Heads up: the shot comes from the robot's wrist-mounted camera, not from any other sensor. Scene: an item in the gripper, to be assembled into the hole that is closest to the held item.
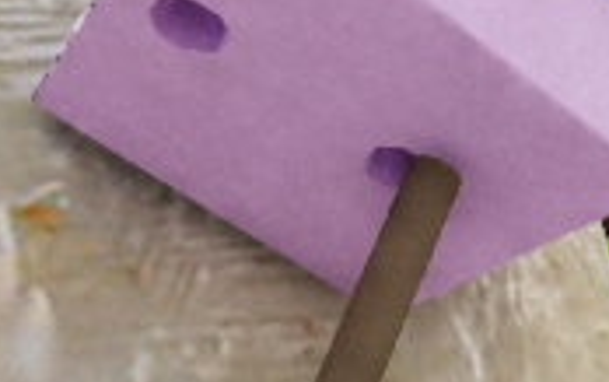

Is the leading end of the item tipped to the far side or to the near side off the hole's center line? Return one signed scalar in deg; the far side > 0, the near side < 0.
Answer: -7.8
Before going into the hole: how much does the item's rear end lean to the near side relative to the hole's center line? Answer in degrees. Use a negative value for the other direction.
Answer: -7.8
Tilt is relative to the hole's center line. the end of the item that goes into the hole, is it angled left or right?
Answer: right
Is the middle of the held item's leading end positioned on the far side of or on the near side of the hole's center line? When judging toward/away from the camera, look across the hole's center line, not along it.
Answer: Near side
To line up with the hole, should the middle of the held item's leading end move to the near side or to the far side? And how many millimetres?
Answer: Far side, 5.1 mm
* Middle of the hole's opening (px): (400,170)
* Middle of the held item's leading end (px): (436,170)
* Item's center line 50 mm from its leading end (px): (353,368)
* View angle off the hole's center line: 51.8°
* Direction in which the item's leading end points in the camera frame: [0.39, -0.84, 0.38]
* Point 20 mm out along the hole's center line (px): (379,240)
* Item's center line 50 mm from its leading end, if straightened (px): (383,365)
